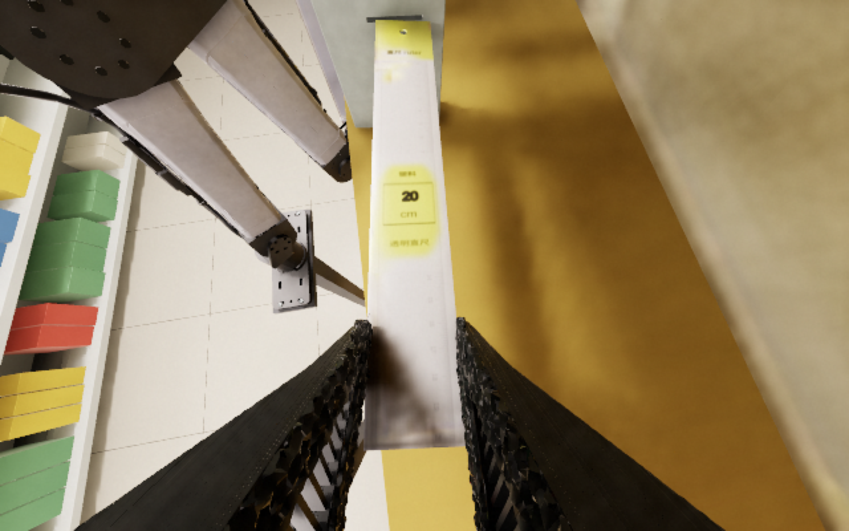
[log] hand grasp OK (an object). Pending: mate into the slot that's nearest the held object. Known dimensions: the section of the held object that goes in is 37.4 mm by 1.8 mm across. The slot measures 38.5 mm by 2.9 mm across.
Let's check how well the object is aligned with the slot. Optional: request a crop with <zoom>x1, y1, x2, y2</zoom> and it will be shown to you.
<zoom>280, 0, 520, 240</zoom>
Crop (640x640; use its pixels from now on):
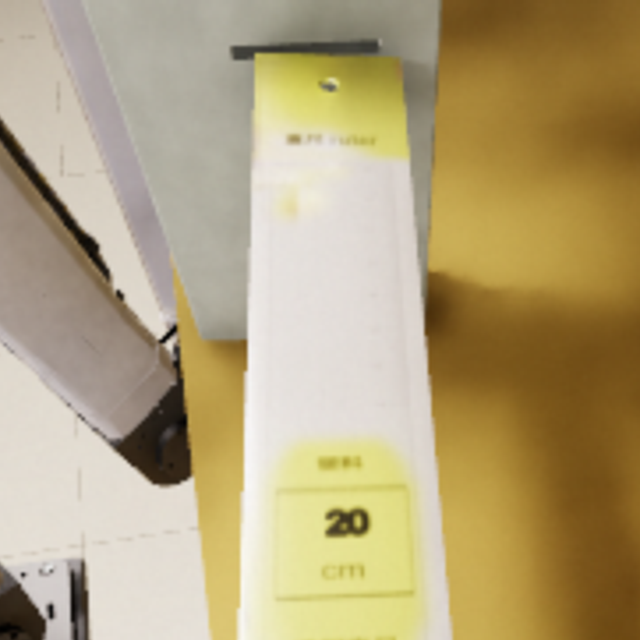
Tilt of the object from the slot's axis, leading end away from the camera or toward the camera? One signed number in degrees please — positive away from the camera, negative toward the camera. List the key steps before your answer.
If it were straight, the object would be seen about 30° from end-on
It's seen about 26° from end-on
Its tail end leans 30 - 26 = 4° toward the camera, so its leading end points away from the camera
=> 4
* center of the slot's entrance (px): x=305, y=49
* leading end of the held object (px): x=328, y=57
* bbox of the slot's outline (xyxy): [229, 40, 379, 59]
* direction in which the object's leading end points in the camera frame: [-0.05, -0.94, 0.33]
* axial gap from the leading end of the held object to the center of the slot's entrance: 2.7 mm
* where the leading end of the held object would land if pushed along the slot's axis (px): x=328, y=50
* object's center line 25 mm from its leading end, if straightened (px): x=330, y=127
